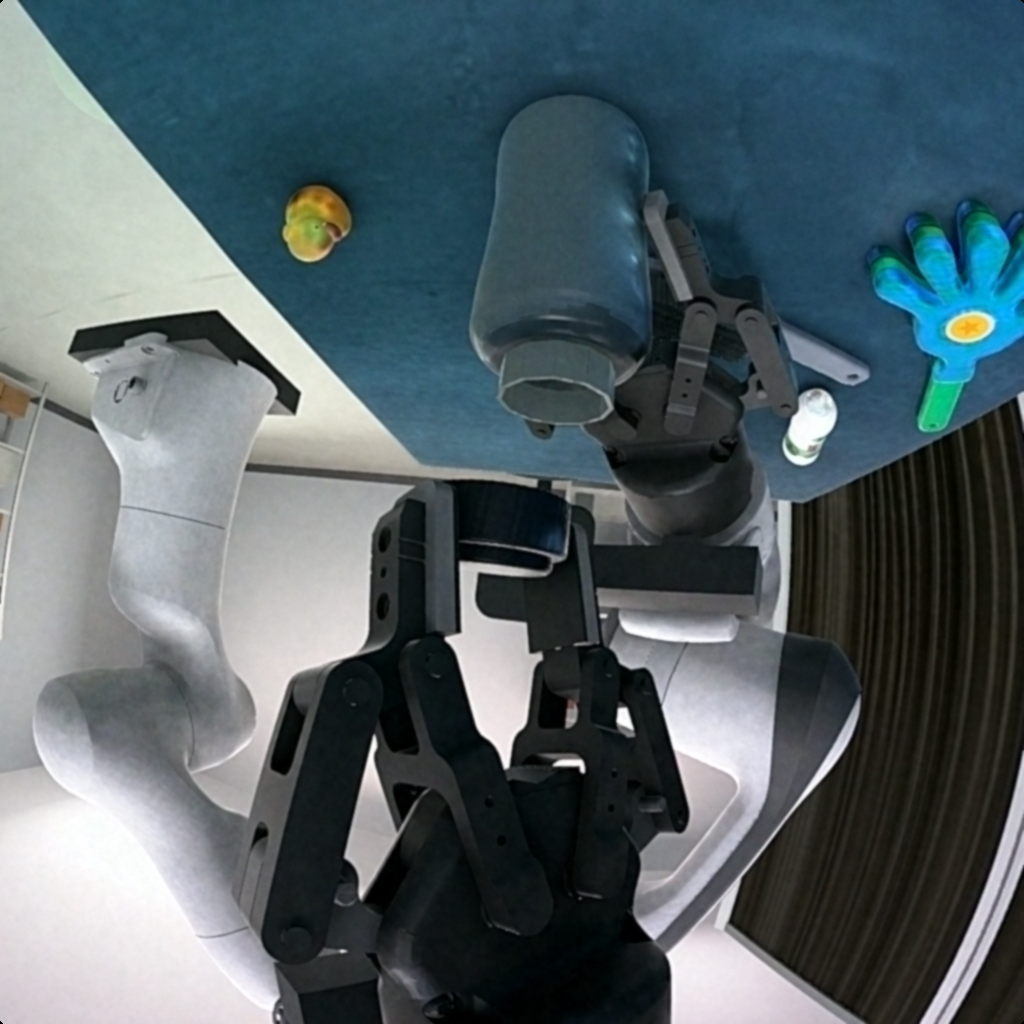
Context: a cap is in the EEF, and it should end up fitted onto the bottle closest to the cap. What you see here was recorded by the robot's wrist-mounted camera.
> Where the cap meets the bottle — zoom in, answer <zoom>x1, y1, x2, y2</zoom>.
<zoom>310, 300, 680, 670</zoom>
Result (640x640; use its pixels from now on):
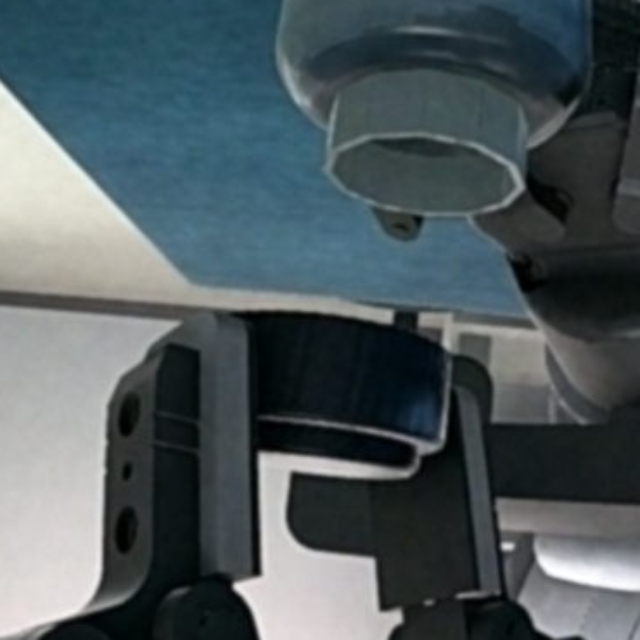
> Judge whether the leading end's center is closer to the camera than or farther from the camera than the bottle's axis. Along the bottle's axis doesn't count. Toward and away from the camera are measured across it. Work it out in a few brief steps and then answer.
Leading end at [324, 343], bottle at [422, 178]
Gap along the axis ≈ 32.2 mm
Pushed straight on, it lands at [347, 162]
Its miss has a component of 7.1 px closer to the camera
Scale that way ≈ 2.29 px/mm
Offset = 7.1 / 2.29 = 3.1 mm
Answer: closer
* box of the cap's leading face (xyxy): [198, 305, 451, 372]
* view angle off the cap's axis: 77°
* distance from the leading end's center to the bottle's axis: 13.7 mm
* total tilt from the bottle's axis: 1°
